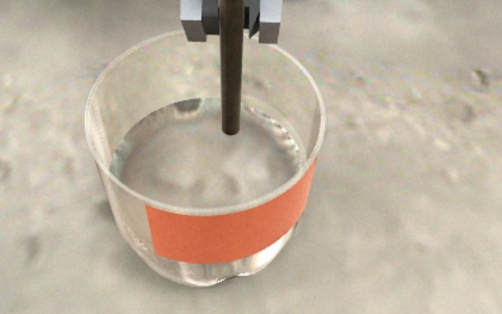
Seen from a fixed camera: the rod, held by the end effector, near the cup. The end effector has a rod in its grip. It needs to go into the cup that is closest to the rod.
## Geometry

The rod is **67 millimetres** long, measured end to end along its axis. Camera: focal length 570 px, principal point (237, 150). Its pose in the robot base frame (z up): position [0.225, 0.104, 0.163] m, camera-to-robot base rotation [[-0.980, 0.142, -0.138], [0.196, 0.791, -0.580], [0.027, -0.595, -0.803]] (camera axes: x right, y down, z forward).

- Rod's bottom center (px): (230, 128)
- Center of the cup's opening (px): (205, 107)
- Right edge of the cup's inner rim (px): (321, 108)
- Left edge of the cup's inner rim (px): (89, 107)
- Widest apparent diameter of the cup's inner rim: 232 px
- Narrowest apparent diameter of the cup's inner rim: 177 px
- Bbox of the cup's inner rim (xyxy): [89, 29, 320, 207]
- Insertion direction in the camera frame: [-0.03, 0.60, 0.80]
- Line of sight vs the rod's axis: 30.6°
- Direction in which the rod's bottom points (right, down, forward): [-0.01, 0.48, 0.88]
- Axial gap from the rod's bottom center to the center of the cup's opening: 2 mm
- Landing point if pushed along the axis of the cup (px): (230, 132)

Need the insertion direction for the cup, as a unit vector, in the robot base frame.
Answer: [0.00, 0.00, -1.00]

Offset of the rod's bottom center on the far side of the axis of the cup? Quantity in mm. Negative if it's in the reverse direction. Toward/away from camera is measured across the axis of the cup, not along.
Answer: -8

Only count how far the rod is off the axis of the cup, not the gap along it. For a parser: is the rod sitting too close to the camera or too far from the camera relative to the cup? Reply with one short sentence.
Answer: It is too close to the camera.

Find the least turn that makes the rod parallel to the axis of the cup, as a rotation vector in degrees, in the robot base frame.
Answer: [8, -2, 0]

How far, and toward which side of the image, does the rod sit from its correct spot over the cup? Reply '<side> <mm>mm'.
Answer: right 6mm

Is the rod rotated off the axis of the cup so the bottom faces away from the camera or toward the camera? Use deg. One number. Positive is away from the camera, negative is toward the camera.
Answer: +8.2

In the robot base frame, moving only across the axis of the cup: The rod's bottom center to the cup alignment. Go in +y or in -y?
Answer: -y

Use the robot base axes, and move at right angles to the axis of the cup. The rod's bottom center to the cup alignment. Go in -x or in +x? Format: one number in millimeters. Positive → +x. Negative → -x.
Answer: +5

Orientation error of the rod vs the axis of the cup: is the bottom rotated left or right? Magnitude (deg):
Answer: Right, 1.0°

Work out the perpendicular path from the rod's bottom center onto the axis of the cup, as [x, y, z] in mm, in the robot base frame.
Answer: [4.6, -8.5, 0.0]
